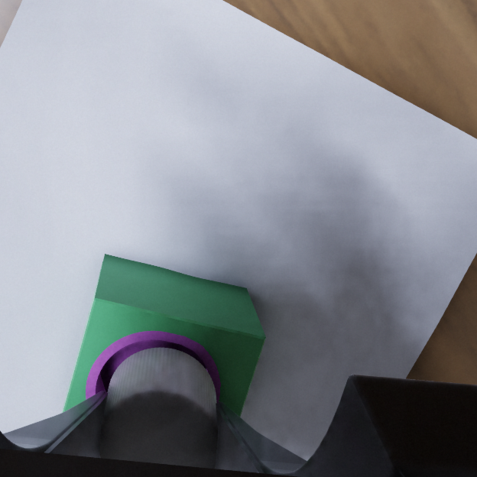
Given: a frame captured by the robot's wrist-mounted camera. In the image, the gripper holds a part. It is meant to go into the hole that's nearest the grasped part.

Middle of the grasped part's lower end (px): (164, 397)
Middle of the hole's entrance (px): (153, 392)
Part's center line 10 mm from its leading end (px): (162, 424)
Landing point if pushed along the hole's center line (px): (163, 393)

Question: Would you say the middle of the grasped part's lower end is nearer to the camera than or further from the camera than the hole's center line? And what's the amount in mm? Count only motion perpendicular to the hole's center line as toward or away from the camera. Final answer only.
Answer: 0.4 mm further

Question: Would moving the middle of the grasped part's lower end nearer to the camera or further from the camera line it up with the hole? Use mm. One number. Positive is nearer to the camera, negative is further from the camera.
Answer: 0.4

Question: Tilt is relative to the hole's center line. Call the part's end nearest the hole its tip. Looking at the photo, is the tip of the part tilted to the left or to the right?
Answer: To the right.

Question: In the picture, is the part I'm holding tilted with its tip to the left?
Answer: No

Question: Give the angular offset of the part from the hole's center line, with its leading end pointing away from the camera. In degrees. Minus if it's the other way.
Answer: 0
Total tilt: 5°
